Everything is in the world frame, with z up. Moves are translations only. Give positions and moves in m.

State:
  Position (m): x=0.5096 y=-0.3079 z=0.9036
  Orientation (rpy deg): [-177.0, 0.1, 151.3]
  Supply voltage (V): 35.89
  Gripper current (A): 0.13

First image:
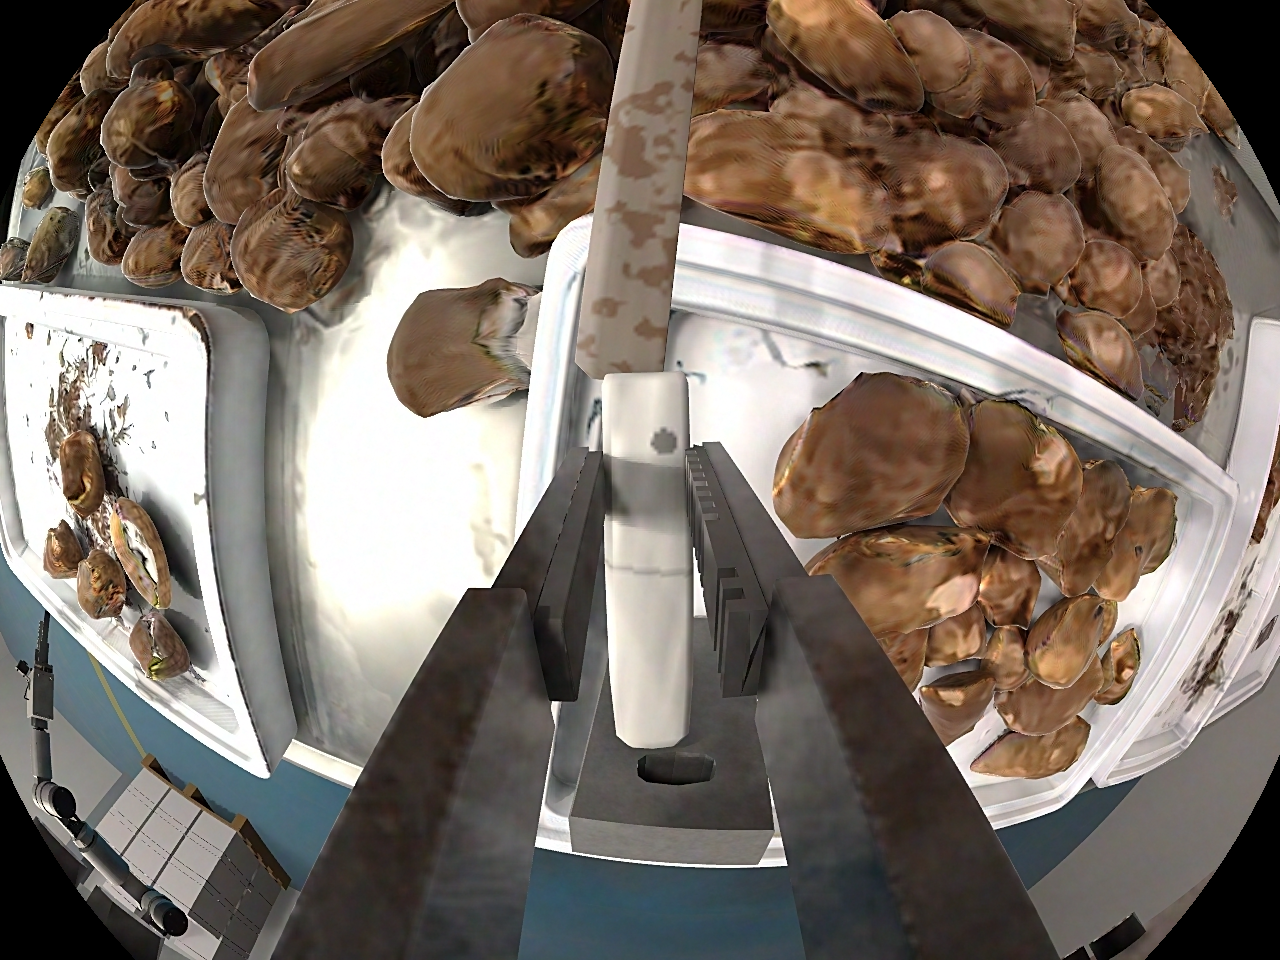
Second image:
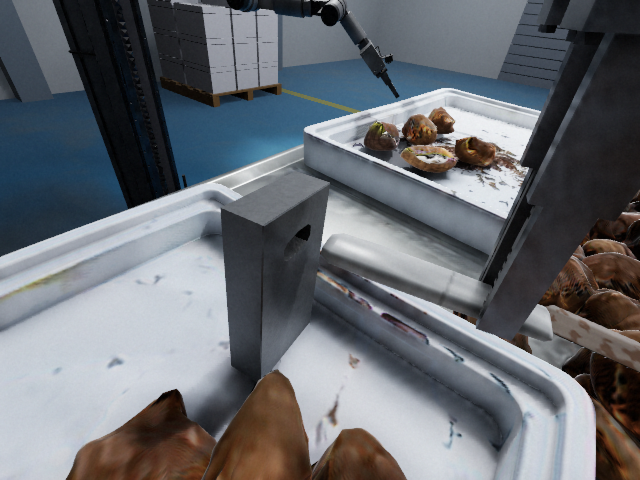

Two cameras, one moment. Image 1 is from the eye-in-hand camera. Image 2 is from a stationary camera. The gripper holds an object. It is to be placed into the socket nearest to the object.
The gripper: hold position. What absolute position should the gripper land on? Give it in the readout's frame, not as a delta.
x=0.5096 y=-0.3079 z=0.9036
